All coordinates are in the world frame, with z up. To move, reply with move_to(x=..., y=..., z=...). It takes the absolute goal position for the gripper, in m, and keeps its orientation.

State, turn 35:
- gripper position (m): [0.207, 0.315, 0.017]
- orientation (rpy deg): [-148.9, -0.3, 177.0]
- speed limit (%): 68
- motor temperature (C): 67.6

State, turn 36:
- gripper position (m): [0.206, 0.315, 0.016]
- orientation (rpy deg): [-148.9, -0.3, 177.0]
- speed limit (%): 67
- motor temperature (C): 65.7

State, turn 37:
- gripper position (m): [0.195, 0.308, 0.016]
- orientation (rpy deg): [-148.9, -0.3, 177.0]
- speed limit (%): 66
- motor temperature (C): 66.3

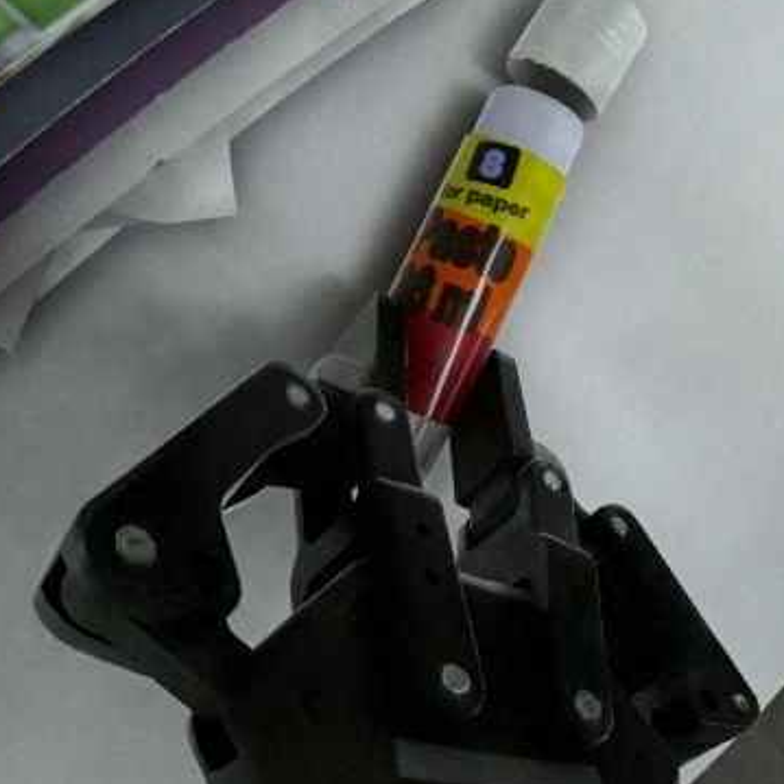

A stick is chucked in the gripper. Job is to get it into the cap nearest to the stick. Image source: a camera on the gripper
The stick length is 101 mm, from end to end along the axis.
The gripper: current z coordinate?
0.016

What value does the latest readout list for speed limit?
66%
